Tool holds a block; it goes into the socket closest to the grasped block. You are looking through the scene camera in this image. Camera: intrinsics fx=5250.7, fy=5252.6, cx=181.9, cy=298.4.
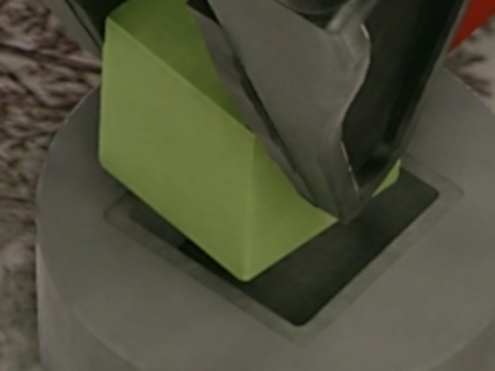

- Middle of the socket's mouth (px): (283, 204)
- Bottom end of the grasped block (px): (248, 173)
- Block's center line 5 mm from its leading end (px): (250, 143)
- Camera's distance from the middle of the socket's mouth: 60.6 cm
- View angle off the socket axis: 39.6°
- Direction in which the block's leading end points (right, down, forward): [-0.04, 0.66, 0.75]
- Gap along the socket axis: 2 mm
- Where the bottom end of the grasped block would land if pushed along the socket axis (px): (248, 182)
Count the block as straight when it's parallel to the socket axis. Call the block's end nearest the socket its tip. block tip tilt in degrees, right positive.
-2.1
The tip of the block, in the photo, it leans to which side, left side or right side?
left
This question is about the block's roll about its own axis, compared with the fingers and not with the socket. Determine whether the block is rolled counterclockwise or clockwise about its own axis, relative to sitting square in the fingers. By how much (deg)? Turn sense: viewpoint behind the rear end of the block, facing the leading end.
Clockwise, 6.2°
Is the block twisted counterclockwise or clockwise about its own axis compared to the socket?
Clockwise
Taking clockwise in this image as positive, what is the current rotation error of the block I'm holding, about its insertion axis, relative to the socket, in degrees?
+7.3°
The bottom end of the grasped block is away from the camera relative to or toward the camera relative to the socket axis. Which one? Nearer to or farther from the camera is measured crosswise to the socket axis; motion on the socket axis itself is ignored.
Away
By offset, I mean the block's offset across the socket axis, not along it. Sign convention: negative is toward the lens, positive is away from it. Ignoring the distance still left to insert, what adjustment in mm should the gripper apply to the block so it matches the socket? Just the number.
-3
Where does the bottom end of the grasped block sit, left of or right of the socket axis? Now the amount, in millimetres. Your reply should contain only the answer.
Left, 4 mm
